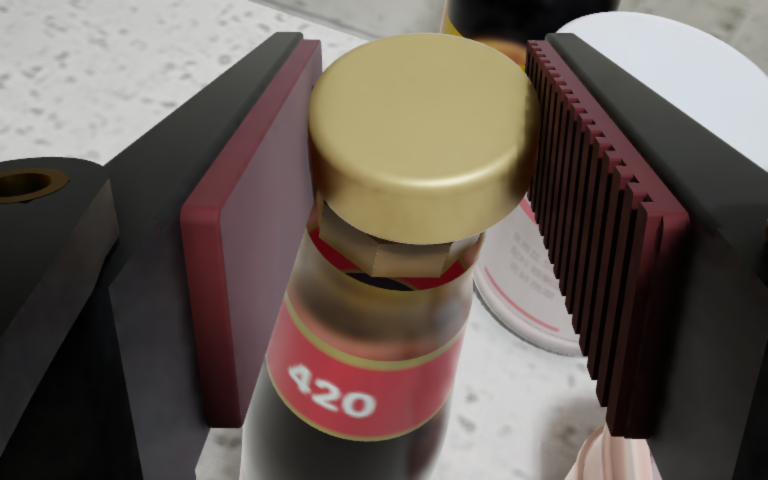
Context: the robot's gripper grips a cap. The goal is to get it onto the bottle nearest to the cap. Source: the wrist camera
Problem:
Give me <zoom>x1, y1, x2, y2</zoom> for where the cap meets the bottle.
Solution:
<zoom>210, 20, 550, 360</zoom>
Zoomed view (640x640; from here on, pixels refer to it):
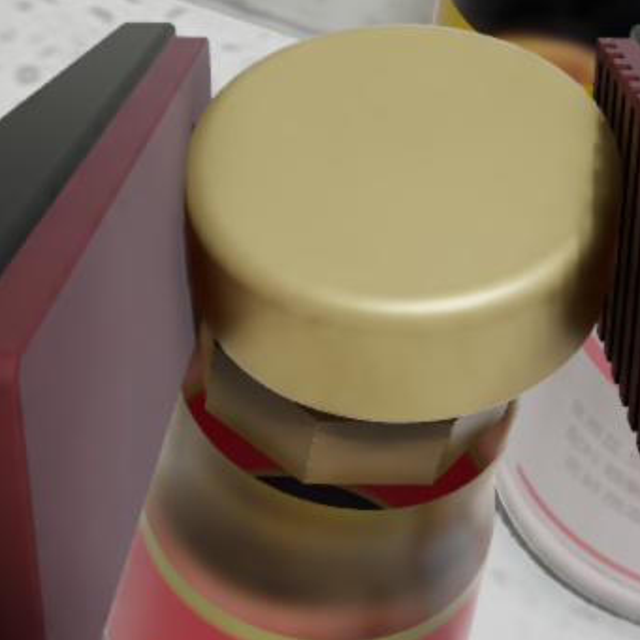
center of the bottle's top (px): [367, 299]
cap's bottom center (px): [399, 264]
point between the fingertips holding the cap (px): [399, 165]
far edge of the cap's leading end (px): [431, 130]
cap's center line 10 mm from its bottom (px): [401, 170]
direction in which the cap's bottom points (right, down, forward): [0.02, 0.63, 0.78]
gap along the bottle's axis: 4.8 mm
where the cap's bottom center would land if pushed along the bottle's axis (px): [388, 304]
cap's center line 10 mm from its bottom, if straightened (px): [423, 170]
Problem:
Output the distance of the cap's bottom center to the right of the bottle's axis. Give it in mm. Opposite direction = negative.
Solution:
1.8
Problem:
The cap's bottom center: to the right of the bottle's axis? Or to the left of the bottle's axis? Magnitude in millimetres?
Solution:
right, 1.8 mm
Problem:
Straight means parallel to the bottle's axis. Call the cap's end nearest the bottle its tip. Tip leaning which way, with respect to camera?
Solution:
Away from the camera.
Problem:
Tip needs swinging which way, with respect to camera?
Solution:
Toward the camera.
